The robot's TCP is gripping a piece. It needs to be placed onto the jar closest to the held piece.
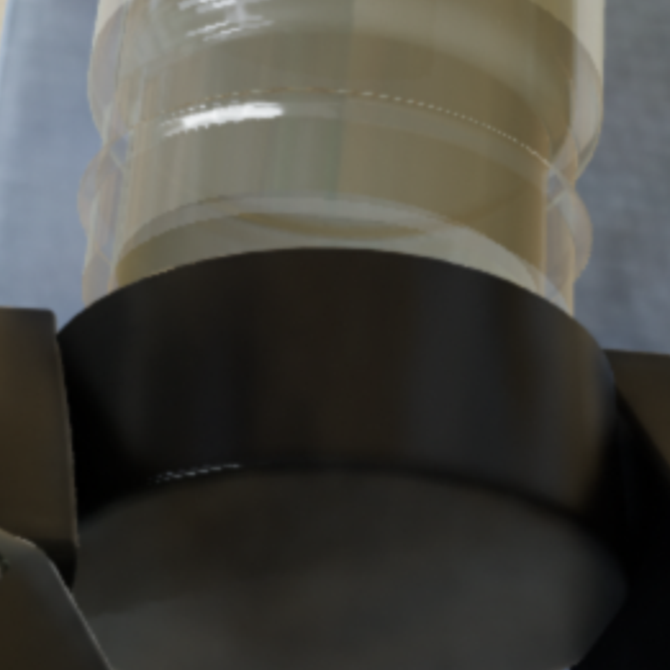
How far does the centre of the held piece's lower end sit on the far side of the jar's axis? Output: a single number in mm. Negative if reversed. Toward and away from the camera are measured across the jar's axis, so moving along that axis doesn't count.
-2.0
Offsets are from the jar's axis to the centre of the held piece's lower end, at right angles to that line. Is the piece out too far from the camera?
No
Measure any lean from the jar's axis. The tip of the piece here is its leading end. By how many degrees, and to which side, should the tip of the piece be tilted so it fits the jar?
5° to the right
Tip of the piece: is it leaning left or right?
Left.
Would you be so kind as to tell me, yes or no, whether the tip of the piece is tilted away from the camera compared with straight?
Yes
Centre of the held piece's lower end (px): (318, 400)
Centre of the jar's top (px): (321, 318)
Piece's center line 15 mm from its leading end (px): (323, 593)
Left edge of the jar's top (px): (79, 295)
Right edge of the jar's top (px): (572, 342)
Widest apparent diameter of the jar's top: 492 px
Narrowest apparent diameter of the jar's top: 218 px
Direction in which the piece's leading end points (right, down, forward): [0.07, -0.79, 0.60]
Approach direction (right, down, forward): [0.16, -0.84, 0.52]
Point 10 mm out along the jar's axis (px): (311, 442)
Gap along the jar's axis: 7.6 mm
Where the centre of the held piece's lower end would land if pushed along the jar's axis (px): (325, 306)
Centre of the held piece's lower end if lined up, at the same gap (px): (314, 411)
